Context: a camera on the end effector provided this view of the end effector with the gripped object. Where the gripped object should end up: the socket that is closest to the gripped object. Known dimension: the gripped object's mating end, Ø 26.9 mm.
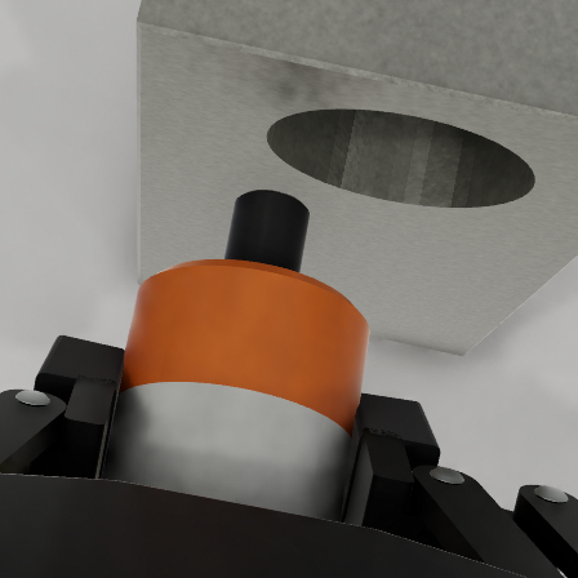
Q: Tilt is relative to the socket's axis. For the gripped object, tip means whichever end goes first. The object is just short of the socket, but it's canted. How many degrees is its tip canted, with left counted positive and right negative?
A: +2°
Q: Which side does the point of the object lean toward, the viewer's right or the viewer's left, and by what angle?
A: The viewer's left, 2°
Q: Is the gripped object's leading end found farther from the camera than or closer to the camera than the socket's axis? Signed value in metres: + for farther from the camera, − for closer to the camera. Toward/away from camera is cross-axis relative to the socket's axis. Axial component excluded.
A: -0.0024
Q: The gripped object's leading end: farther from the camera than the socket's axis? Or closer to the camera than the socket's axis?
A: Closer
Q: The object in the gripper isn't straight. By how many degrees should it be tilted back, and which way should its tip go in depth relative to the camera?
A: 10°, tip toward the camera
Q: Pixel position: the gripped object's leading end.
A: [272, 205]
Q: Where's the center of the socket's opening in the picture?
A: [398, 161]
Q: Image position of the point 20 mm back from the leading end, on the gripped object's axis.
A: [244, 361]
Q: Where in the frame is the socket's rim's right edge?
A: [533, 187]
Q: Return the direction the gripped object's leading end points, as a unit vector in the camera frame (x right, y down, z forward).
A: [0.18, -0.89, 0.41]
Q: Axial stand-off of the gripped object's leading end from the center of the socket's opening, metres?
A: 0.0092 m
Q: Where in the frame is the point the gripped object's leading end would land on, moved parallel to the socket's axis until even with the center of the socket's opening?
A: [288, 133]
